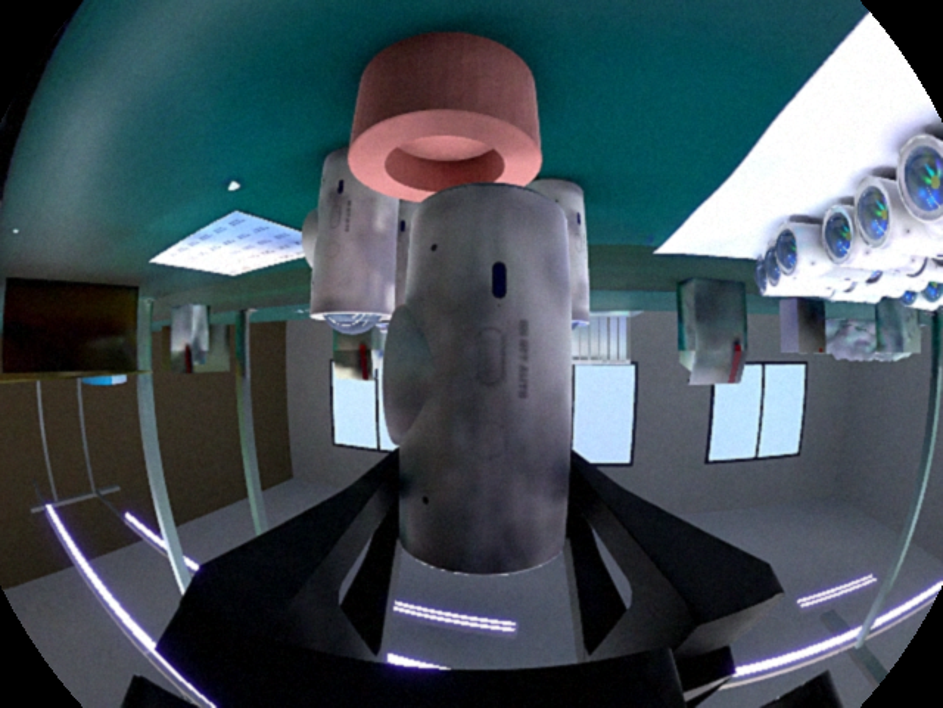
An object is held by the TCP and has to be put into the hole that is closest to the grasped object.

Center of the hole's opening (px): (444, 168)
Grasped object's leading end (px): (489, 221)
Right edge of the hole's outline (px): (504, 168)
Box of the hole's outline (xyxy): [385, 135, 504, 192]
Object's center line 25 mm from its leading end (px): (488, 298)
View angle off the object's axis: 63°
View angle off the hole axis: 61°
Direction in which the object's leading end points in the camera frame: [0.03, -0.99, 0.11]
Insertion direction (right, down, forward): [0.00, -1.00, -0.01]
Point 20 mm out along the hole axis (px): (443, 212)
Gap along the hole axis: 33.8 mm
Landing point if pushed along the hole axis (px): (487, 132)
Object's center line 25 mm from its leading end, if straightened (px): (489, 300)
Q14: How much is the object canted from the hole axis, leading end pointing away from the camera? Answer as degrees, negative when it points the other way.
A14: 7
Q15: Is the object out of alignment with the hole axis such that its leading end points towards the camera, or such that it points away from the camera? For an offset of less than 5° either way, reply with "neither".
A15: Away
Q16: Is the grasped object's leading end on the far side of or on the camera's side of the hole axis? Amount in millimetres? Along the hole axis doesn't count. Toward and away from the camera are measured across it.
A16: 26.3 mm to the camera's side
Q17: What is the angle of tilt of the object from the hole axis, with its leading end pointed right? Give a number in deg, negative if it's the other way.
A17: 1
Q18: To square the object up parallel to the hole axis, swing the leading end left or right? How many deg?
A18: 1° left
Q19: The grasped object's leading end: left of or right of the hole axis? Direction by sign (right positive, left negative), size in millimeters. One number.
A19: 15.9
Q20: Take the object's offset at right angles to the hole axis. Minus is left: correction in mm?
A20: -15.9 mm
